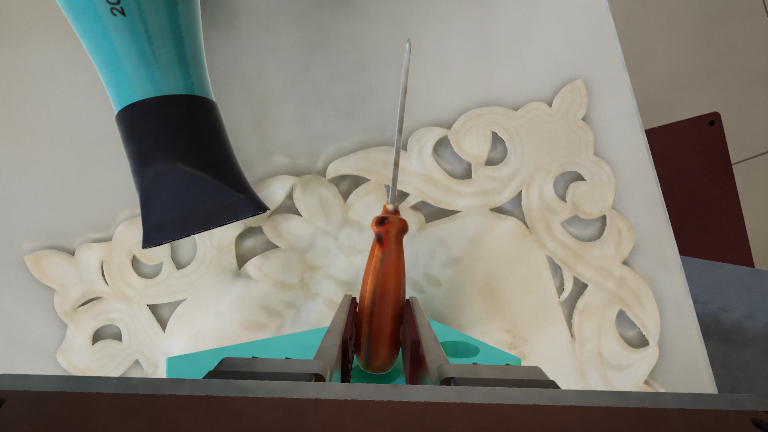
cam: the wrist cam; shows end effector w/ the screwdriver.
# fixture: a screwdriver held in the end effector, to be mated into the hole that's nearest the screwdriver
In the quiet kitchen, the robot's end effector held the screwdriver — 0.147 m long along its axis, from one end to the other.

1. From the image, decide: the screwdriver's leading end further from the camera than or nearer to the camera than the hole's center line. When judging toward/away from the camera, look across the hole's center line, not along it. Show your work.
Leading end at [374, 371], hole at [374, 372]
Gap along the axis ≈ 1.8 mm
Pushed straight in, it lands at [374, 375]
Its miss has a component of 3.2 px nearer to the camera
Scale that way ≈ 1.13 px/mm
Offset = 3.2 / 1.13 = 2.8 mm
=> Nearer
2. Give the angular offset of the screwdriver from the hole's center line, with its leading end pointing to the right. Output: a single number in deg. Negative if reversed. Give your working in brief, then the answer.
Leading end at [374, 371]
50 mm back along its center line: [387, 251]
If it were straight, that would be at [374, 251]
The difference has a component of 13.5 px to the right
At about 2.38 px/mm, that's 13.5 / 2.38 = 5.7 mm
Its tail end leans asin(5.7 / 50) = 7° that way, so its leading end points to the left
=> -7
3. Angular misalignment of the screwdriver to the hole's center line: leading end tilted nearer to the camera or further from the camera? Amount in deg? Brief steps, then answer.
If it were straight, the screwdriver would be seen about 65° from end-on
It's seen about 72° from end-on
Its tail end leans 72 - 65 = 7° further from the camera, so its leading end points nearer to the camera
=> Nearer, 7°
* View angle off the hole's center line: 64°
